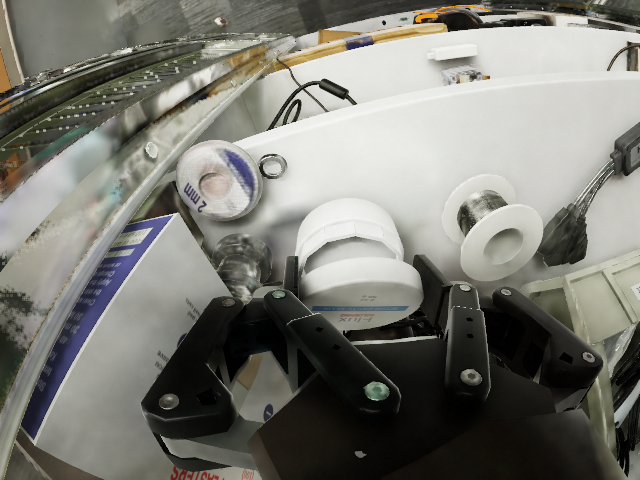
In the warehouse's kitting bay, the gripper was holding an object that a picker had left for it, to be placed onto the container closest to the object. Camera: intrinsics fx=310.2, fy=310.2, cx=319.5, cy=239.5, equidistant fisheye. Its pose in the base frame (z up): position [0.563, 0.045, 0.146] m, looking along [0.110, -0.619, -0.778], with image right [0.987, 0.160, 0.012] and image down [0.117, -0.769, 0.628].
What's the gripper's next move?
Swing the object's back end 16.5 degrees towards the camera, pivoting on its leading end. Move the object 2.7 mm left. Then push it straight on.

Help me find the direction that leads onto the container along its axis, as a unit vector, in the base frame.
[0.00, 0.00, -1.00]

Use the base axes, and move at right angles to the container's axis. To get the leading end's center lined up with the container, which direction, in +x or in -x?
-x

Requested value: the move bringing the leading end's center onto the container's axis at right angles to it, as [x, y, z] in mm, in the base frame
[-2.7, -0.5, 0.0]

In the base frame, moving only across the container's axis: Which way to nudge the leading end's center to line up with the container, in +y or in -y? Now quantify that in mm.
-y, 0.5 mm
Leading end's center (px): (358, 288)
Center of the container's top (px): (351, 275)
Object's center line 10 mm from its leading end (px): (360, 305)
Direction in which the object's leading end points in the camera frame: [-0.04, -0.82, 0.57]
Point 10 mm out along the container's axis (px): (353, 289)
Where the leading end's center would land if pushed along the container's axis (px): (356, 275)
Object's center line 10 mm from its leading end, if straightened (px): (360, 303)
